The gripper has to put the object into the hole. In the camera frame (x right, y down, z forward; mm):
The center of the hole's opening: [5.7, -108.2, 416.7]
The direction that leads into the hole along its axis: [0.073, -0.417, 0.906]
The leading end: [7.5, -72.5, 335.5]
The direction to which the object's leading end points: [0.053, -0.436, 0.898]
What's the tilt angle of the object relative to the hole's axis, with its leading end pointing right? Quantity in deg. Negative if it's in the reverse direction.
-1.1
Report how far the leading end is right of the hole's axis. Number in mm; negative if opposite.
+8.3
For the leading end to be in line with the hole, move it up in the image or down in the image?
down
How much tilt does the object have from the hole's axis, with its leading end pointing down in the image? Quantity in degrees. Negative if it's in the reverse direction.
-1.2
